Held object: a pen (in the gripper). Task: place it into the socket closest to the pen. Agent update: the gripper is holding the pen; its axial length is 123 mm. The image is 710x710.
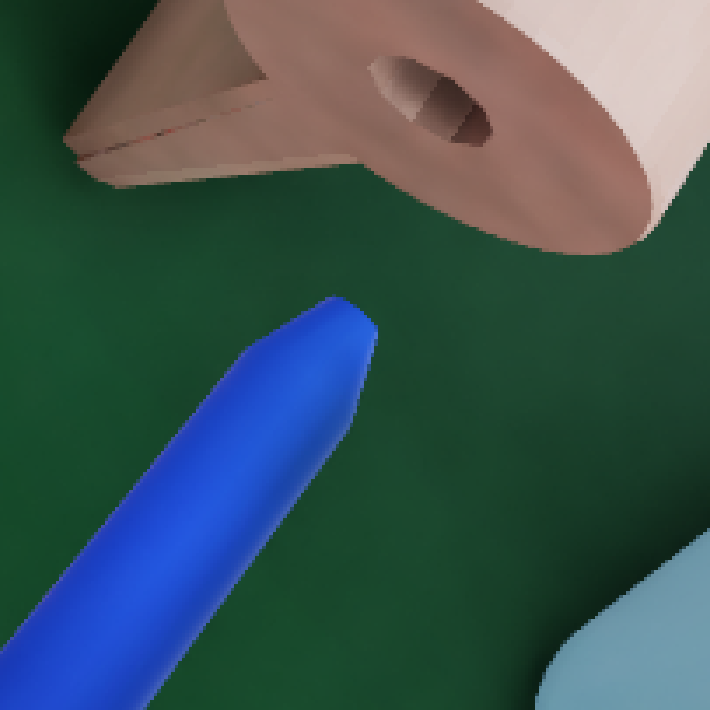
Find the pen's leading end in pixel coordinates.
(352,317)
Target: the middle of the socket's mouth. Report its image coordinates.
(431,101)
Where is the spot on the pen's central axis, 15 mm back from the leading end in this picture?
(175,546)
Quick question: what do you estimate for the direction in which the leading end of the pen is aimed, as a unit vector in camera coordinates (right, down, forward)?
[0.60, -0.76, 0.26]
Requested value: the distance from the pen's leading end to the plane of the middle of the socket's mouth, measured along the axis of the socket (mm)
13.5
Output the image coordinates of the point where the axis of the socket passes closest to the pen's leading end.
(296,303)
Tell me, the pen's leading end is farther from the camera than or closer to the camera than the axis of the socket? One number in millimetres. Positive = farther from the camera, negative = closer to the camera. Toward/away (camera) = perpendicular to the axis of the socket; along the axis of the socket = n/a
-3.1
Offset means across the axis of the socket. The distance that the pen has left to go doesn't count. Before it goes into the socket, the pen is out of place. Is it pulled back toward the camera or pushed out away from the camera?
Pulled back
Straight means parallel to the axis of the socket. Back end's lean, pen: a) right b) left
b
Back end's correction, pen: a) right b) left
a
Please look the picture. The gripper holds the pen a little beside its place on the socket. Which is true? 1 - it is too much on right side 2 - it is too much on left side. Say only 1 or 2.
1
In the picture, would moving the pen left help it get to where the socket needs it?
Yes
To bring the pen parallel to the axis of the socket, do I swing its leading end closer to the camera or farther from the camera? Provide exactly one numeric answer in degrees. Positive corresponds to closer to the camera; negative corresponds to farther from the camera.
1
